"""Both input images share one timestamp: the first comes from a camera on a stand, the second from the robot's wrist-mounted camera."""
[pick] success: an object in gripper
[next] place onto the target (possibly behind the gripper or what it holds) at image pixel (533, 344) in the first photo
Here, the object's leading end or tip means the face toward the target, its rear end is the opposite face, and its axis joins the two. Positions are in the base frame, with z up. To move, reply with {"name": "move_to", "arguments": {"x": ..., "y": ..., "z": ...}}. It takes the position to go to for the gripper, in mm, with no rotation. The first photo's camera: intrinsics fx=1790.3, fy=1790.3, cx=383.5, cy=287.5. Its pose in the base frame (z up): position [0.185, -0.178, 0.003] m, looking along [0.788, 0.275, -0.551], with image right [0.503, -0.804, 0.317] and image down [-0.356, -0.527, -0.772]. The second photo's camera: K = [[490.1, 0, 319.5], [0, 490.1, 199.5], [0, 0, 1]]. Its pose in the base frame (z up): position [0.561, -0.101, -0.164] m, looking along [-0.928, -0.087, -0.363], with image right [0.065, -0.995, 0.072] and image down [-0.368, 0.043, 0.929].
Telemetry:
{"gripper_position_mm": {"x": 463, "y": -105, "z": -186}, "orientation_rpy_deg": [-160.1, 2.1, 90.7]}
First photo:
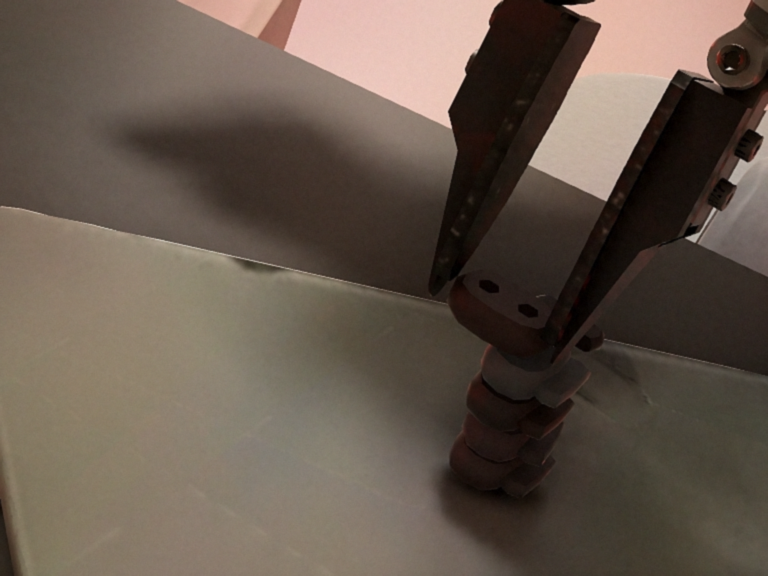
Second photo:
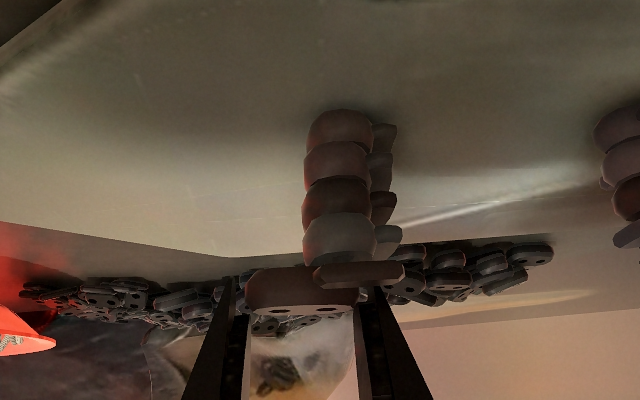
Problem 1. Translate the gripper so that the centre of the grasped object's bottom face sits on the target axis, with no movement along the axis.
{"name": "move_to", "arguments": {"x": 466, "y": -112, "z": -186}}
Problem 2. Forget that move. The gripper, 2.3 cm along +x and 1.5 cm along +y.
{"name": "move_to", "arguments": {"x": 486, "y": -90, "z": -186}}
